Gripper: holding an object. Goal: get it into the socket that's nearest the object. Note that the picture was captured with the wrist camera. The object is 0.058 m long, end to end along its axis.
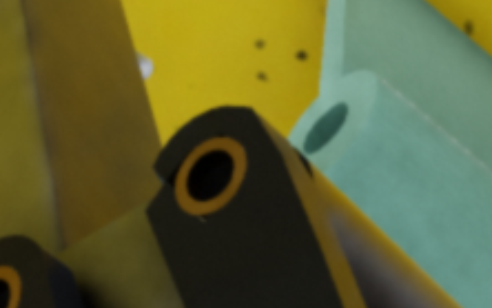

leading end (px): (147, 72)
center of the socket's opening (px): (325, 128)
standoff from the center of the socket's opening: 25.0 mm
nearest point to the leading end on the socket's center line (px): (191, 16)
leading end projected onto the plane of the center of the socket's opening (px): (282, 184)

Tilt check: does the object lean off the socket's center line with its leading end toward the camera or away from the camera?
away

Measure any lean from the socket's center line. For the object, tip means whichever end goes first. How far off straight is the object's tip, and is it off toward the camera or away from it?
23°, away from the camera

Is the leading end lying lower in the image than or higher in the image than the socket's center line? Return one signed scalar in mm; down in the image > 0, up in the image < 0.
+10.0

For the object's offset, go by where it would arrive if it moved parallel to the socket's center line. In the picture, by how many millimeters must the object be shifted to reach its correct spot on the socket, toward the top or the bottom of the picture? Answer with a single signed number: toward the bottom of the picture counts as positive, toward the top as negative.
-10.0 mm
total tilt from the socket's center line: 23°
